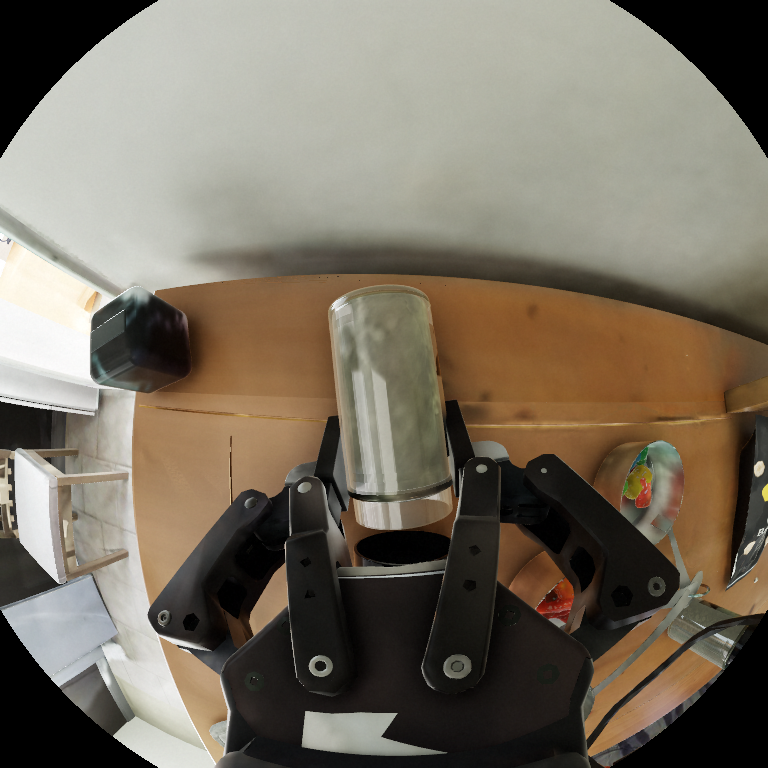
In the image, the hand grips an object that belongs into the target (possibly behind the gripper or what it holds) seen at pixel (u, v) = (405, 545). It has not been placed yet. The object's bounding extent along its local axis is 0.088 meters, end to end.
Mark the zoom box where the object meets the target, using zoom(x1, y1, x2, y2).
zoom(210, 240, 600, 630)
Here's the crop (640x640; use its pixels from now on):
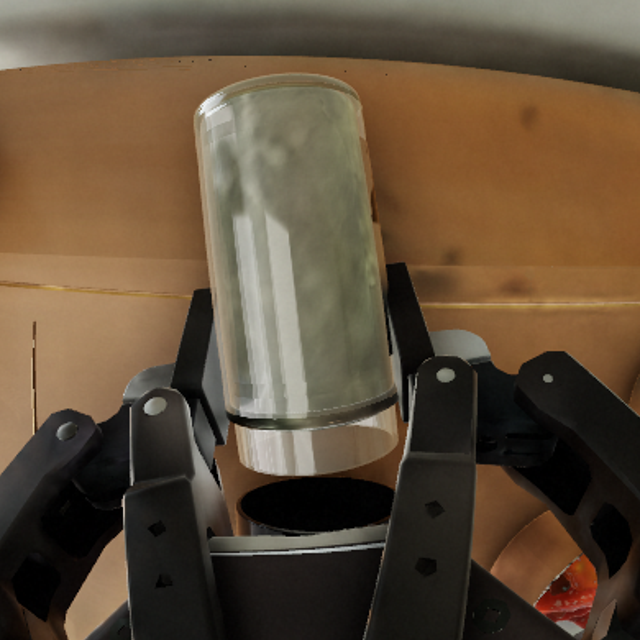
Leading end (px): [318, 446]
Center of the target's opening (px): [320, 500]
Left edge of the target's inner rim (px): [240, 500]
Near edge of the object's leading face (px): [319, 474]
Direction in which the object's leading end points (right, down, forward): [0.12, 0.99, -0.11]
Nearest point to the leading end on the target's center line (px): [319, 443]
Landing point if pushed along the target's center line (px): [319, 505]
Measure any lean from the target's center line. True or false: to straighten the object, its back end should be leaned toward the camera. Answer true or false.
false
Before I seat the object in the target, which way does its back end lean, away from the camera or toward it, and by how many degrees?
Toward the camera, by 3 degrees.
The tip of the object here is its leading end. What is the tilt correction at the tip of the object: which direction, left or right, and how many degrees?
Left, 5°
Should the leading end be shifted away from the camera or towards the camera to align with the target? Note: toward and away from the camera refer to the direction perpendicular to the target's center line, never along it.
Away
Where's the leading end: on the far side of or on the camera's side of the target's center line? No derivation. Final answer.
Camera's side
